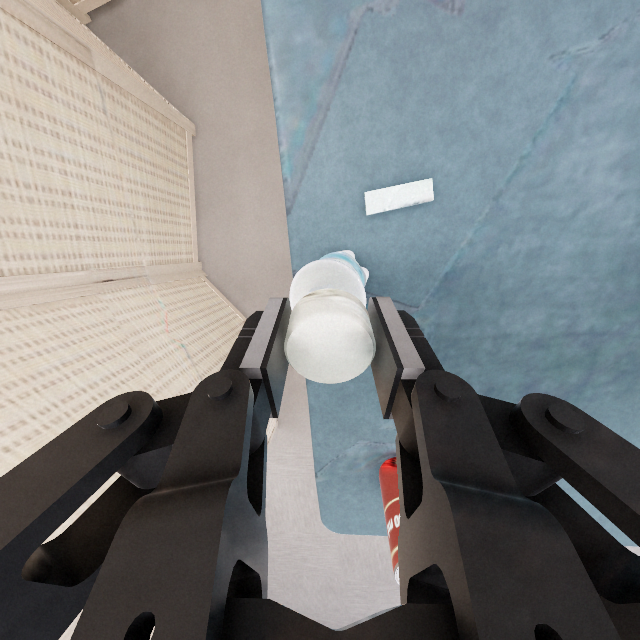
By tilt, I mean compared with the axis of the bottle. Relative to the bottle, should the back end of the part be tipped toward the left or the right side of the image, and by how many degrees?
Toward the left side, 7 degrees
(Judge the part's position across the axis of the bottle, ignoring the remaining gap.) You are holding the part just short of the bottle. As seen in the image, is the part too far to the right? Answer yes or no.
Yes
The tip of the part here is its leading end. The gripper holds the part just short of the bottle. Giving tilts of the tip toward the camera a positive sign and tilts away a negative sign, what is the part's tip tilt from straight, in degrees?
+12°
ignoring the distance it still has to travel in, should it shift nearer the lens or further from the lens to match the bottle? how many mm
further from the lens, 3.5 mm
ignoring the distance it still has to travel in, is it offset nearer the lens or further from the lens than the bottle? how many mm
nearer the lens, 3.5 mm
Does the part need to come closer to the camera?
No.
